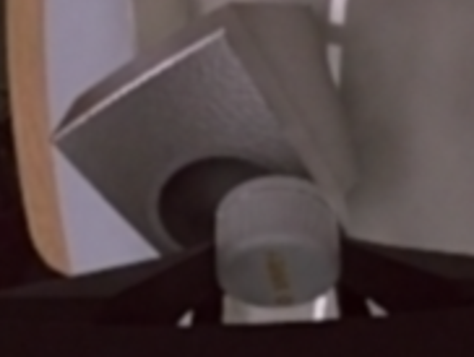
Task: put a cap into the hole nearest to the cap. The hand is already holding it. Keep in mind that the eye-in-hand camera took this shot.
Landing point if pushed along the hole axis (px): (275, 210)
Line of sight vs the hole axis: 41.2°
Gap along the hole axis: 3.4 mm
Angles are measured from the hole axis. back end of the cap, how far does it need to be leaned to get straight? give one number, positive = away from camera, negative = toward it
-6.7°
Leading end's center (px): (276, 218)
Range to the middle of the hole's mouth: 12.4 cm
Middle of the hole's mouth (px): (224, 212)
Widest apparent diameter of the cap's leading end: 118 px
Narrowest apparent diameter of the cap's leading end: 78 px
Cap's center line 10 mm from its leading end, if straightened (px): (278, 245)
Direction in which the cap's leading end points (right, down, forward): [-0.11, -0.75, 0.65]
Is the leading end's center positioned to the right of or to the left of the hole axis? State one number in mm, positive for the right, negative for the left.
13.8
